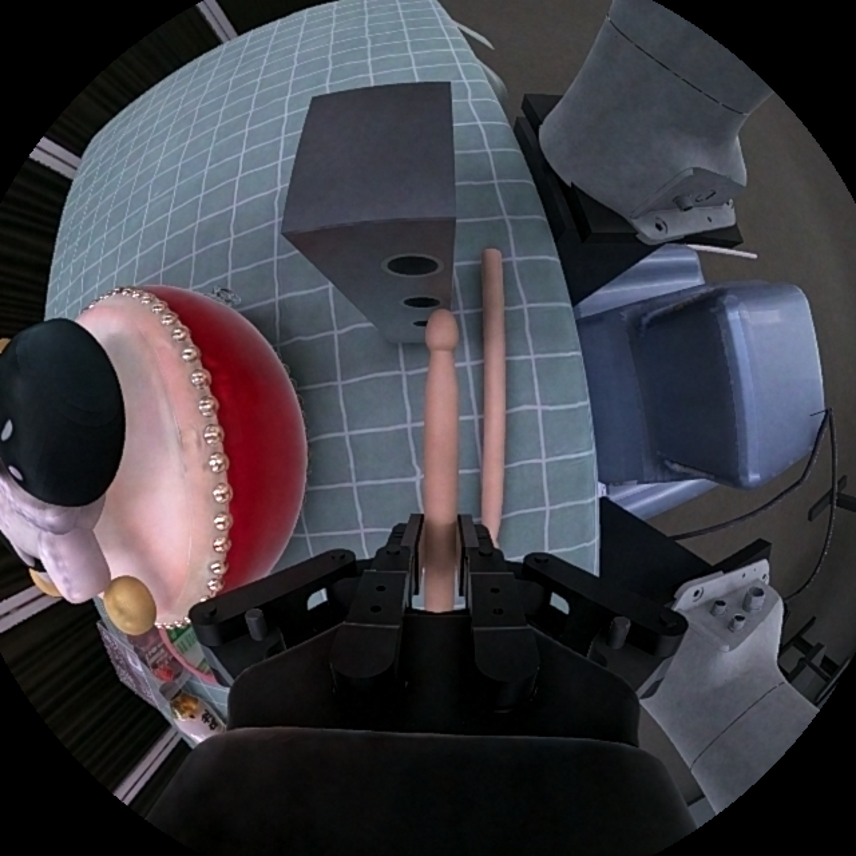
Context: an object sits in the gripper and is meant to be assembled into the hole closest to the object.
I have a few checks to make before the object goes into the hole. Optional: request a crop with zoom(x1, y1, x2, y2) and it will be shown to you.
zoom(360, 240, 540, 420)
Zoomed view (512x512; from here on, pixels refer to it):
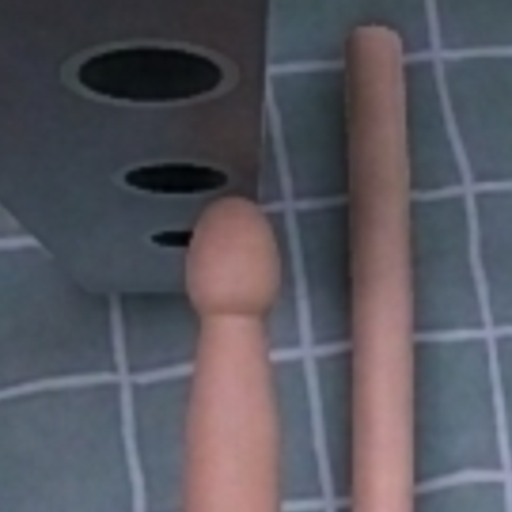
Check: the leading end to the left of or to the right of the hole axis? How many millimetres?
right, 8.5 mm
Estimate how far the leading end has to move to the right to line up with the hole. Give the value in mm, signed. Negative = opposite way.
-8.5
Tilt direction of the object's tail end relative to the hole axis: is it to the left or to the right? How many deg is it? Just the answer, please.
0°
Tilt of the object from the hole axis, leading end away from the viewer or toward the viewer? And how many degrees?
toward, 2°
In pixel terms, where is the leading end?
[233, 198]
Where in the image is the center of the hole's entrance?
[176, 179]
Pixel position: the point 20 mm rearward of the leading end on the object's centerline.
[233, 328]
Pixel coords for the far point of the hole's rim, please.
[177, 193]
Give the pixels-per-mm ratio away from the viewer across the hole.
1.9
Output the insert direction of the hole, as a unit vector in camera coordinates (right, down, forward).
[0.01, -1.00, -0.09]
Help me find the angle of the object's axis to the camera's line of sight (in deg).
77°
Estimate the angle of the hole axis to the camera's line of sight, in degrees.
73°
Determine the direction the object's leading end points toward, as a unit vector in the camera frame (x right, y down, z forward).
[0.00, -0.99, -0.12]
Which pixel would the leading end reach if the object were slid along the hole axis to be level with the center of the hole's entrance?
[233, 183]
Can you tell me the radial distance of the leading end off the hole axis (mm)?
8.7 mm
